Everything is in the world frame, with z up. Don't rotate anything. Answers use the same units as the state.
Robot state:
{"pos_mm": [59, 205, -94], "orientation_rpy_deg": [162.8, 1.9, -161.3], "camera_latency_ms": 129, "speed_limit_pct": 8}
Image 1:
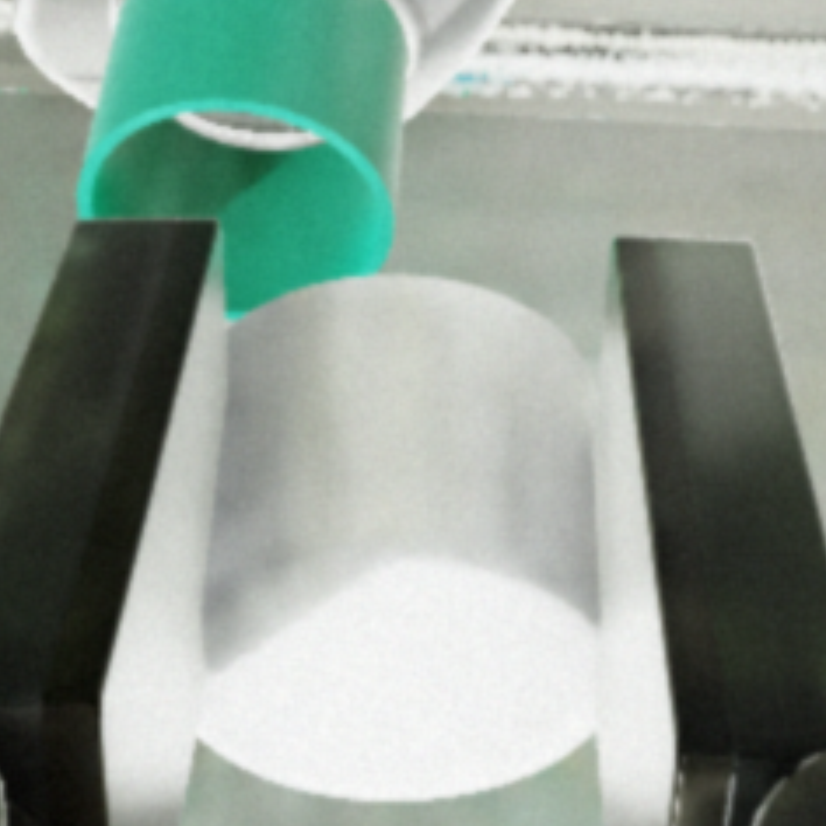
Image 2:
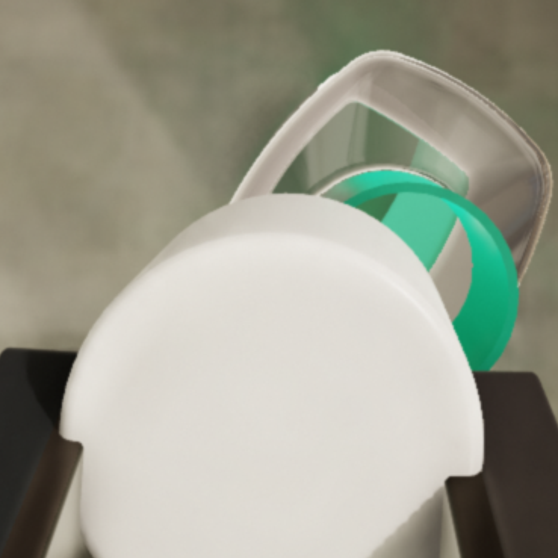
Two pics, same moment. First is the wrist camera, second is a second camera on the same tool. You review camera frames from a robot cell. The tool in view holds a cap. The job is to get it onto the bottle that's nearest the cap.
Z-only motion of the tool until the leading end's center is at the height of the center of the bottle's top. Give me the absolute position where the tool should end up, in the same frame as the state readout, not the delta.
[59, 205, -110]
